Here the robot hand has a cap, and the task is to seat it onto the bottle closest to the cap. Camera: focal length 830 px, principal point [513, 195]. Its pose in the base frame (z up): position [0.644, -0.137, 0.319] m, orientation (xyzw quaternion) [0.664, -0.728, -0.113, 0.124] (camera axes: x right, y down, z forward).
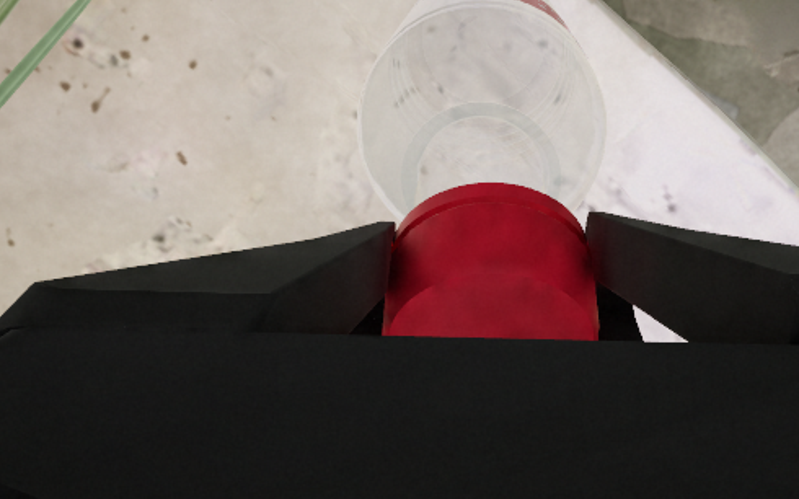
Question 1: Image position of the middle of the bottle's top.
[481, 208]
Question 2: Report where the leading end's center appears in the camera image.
[490, 258]
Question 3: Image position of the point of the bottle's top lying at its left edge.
[413, 207]
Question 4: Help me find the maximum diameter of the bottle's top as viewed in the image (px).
134
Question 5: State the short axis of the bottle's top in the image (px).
125
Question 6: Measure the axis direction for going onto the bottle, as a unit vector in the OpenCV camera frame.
[-0.03, -0.33, 0.94]
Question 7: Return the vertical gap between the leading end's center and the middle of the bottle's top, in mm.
24
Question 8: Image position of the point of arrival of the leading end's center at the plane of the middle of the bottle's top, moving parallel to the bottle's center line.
[489, 207]
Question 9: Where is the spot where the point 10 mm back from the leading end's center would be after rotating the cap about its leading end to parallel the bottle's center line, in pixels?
[490, 285]
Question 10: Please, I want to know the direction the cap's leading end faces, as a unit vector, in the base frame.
[0.35, -0.03, -0.94]
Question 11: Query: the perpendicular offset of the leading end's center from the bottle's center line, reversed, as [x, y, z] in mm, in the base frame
[0.1, 1.6, 0.0]
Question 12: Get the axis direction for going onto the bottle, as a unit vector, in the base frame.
[0.00, 0.00, -1.00]
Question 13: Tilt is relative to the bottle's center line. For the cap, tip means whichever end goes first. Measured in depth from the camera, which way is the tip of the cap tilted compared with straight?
Toward the camera
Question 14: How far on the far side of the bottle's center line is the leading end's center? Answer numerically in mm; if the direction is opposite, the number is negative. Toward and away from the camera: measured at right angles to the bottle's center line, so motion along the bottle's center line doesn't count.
0
